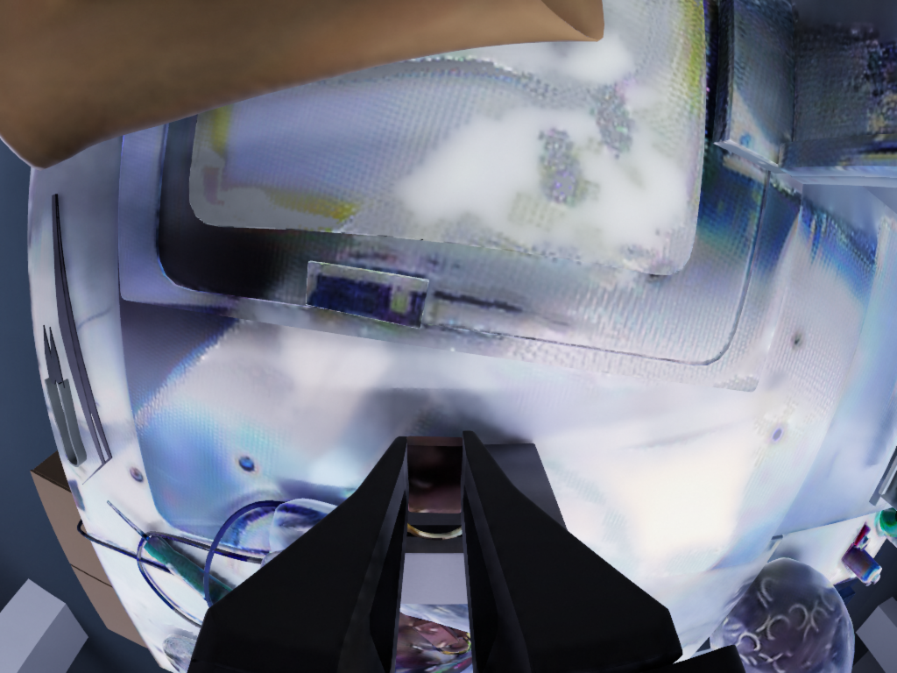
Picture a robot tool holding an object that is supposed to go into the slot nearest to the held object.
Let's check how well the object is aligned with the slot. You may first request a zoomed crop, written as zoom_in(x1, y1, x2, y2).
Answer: zoom_in(300, 360, 540, 600)
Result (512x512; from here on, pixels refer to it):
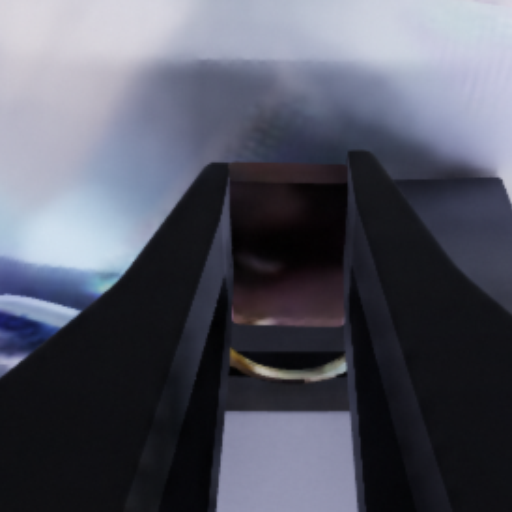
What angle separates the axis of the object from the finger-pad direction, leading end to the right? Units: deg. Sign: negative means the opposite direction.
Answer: 1
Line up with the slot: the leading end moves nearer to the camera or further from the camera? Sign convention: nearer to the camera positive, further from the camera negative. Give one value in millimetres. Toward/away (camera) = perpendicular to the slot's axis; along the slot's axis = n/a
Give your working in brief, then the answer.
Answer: Leading end at (289, 381), slot at (289, 364)
Gap along the axis ≈ 0.3 mm
Pushed straight in, it lands at (289, 382)
Its miss has a component of 18.2 px nearer to the camera
Scale that way ≈ 4.16 px/mm
Offset = 18.2 / 4.16 = 4.4 mm
So: -4.4
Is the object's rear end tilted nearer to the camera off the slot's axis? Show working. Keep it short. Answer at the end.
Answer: If it were straight, the object would be seen about 45° from end-on
It's seen about 33° from end-on
Its rear end leans 45 - 33 = 12° nearer to the camera, so its leading end points further from the camera
So: yes
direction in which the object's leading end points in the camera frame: [-0.02, 0.88, 0.48]
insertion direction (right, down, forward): [-0.01, 0.96, 0.29]
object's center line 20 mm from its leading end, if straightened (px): (288, 286)
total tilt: 12°
